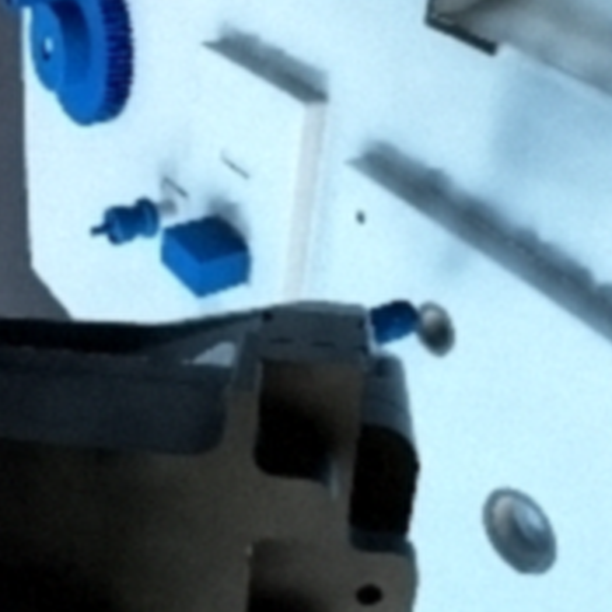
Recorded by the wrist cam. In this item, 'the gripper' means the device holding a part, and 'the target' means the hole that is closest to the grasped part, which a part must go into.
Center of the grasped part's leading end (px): (404, 317)
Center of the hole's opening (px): (434, 329)
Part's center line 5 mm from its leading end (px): (389, 322)
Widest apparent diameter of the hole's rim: 40 px
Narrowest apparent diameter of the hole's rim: 26 px
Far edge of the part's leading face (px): (391, 322)
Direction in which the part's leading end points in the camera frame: [0.67, -0.25, 0.69]
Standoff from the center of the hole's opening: 10.9 mm
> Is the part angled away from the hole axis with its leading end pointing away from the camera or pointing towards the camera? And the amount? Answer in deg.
Unclear from this view: somewhere between 7.0 degrees towards and 24.0 degrees away. I'd look again from closer, or from another side.
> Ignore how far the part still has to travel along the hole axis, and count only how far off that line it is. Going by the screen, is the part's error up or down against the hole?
The error is up on the screen.
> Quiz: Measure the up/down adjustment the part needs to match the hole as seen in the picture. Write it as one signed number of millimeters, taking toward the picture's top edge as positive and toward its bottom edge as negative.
-4.8 mm
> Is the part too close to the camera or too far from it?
Too close
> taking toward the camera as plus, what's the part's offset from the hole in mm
+5.3 mm
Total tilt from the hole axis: 8.9 degrees
